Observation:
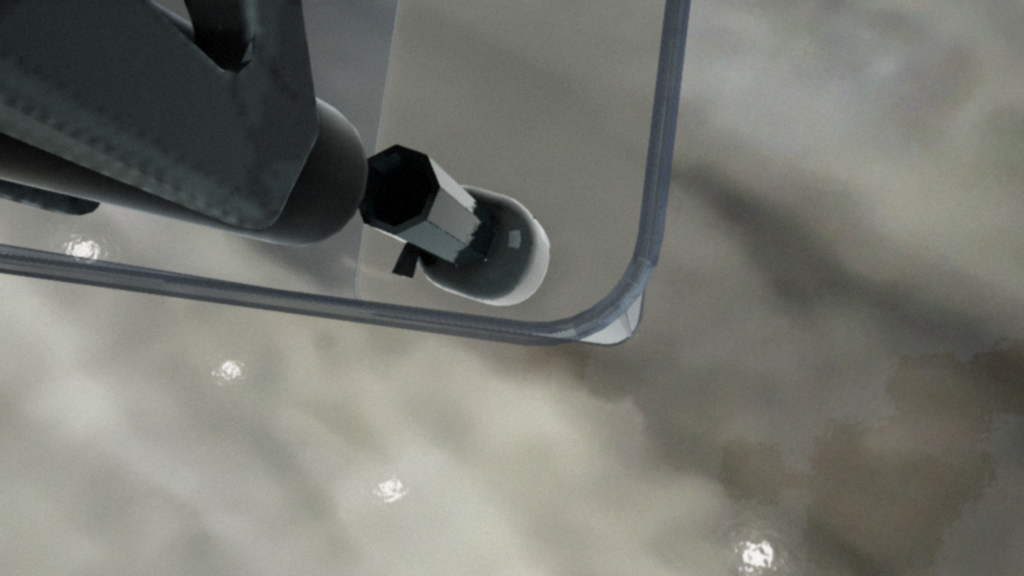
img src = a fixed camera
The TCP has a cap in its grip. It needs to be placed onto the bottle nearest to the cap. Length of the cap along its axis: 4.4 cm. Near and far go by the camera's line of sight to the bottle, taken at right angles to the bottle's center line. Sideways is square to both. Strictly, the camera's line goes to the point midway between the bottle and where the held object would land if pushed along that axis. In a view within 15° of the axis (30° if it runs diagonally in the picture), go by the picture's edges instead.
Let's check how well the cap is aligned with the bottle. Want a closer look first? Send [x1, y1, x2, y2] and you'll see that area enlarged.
[200, 30, 500, 330]
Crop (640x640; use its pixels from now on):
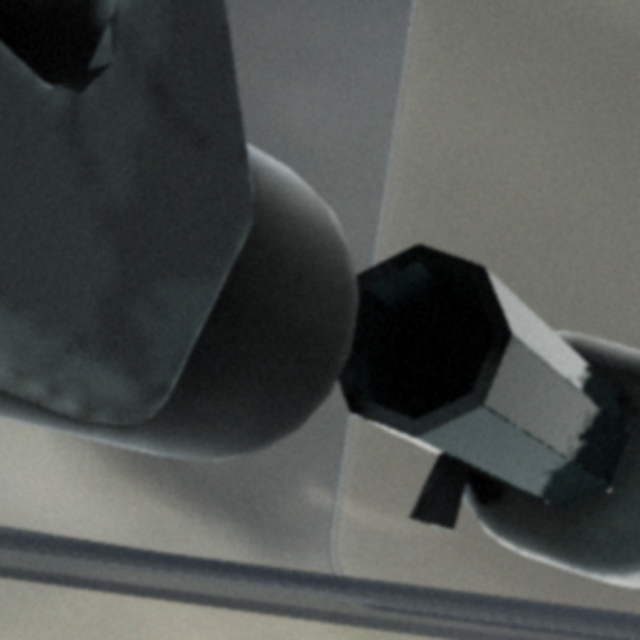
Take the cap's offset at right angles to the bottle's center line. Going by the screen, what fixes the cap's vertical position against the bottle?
Bring it higher
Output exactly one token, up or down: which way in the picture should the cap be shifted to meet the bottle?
up
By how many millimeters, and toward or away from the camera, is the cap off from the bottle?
3.6 mm away from the camera.
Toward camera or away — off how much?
3.6 mm away from the camera.
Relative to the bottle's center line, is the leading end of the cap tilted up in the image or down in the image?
Up
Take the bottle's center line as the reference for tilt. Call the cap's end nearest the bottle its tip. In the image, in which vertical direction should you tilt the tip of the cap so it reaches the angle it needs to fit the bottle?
Down
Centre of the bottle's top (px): (417, 340)
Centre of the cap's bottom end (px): (219, 309)
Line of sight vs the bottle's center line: 27.3°
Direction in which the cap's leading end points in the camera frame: [0.23, 0.05, 0.97]
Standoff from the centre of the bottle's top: 19.2 mm
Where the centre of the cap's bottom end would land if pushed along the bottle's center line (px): (348, 376)
